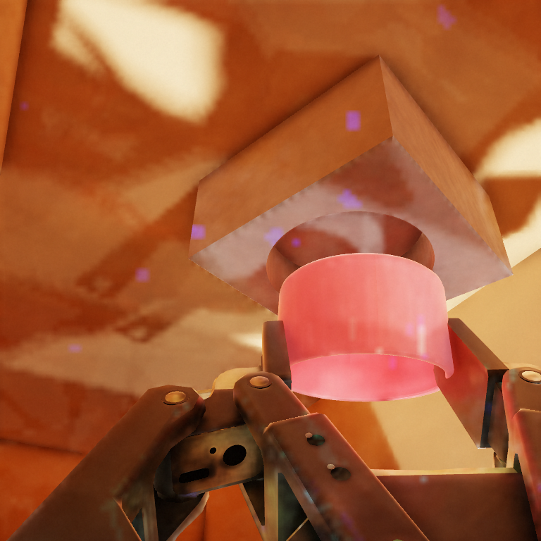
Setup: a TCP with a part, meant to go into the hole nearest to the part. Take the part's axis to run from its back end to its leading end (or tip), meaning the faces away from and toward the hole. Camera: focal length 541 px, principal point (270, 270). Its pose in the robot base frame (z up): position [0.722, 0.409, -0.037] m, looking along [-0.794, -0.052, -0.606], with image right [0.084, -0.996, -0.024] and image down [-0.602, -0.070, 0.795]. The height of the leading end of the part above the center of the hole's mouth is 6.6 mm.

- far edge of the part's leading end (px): (362, 317)
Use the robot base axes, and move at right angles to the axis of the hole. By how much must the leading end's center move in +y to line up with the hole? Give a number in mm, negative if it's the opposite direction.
3.4
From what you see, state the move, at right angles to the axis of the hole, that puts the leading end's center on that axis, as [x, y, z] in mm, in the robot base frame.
[1.3, 3.4, 0.0]
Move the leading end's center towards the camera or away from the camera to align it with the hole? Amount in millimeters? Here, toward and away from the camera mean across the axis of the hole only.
towards, 2.1 mm
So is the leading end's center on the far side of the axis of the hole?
yes
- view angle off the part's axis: 65°
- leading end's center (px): (359, 287)
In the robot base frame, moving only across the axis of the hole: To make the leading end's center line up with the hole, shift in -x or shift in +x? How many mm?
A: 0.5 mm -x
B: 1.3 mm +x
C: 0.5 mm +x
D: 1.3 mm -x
B
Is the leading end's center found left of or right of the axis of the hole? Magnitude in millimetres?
right, 3.0 mm
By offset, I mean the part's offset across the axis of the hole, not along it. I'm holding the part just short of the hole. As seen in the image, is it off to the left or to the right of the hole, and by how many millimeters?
To the right, 3.0 mm
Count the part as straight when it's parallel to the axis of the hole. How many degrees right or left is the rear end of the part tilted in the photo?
3° left.
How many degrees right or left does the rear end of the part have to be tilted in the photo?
3° right.
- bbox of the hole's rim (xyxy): [266, 211, 434, 313]
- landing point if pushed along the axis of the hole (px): (358, 271)
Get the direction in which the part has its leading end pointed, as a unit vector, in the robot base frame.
[0.18, -0.01, -0.98]
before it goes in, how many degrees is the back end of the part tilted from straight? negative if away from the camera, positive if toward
-10°
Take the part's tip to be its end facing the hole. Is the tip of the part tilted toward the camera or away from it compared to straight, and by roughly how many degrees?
Toward the camera, 10°
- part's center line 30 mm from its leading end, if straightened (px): (367, 370)
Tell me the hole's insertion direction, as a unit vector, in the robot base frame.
[0.00, 0.00, -1.00]
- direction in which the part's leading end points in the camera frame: [0.05, -0.89, 0.46]
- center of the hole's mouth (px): (349, 268)
